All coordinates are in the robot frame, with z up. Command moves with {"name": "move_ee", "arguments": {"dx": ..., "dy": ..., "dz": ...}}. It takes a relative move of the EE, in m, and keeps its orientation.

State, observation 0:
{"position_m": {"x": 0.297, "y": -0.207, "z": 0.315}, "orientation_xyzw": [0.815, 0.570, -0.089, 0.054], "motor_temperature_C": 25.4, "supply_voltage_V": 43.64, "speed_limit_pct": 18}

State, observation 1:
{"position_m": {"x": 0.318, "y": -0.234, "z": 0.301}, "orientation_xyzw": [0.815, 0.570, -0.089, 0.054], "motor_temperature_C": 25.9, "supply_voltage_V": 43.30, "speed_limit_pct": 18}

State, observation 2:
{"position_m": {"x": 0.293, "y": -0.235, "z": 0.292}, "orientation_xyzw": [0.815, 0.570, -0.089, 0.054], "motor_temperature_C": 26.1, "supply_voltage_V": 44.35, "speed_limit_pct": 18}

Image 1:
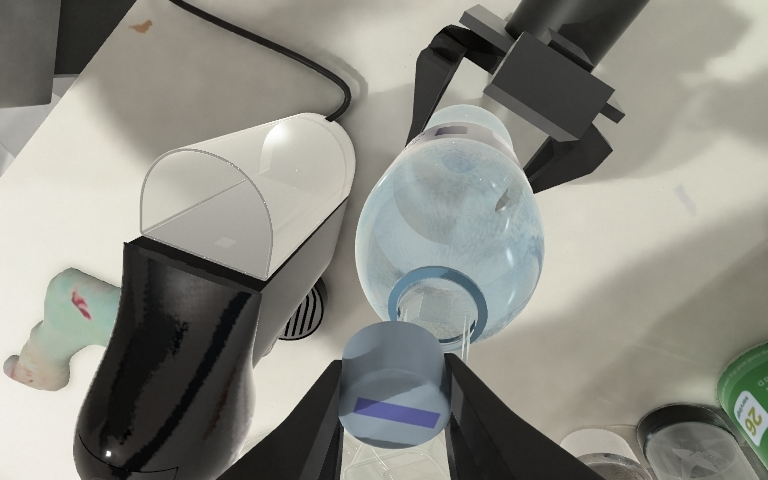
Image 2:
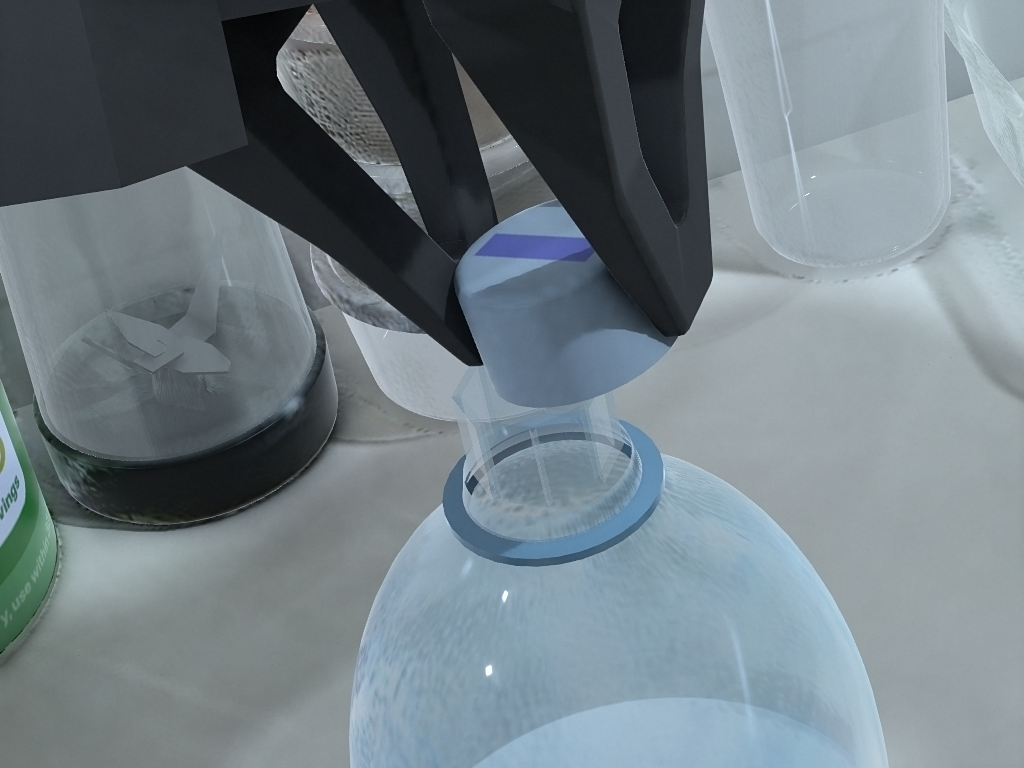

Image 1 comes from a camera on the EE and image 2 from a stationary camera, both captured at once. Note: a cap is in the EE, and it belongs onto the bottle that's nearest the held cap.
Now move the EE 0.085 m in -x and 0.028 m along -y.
{"name": "move_ee", "arguments": {"dx": -0.085, "dy": -0.028, "dz": 0.000}}
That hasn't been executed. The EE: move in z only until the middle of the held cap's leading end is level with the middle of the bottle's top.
{"name": "move_ee", "arguments": {"dx": 0.000, "dy": 0.000, "dz": -0.007}}
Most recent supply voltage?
44.35 V
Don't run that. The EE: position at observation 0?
{"x": 0.297, "y": -0.207, "z": 0.315}
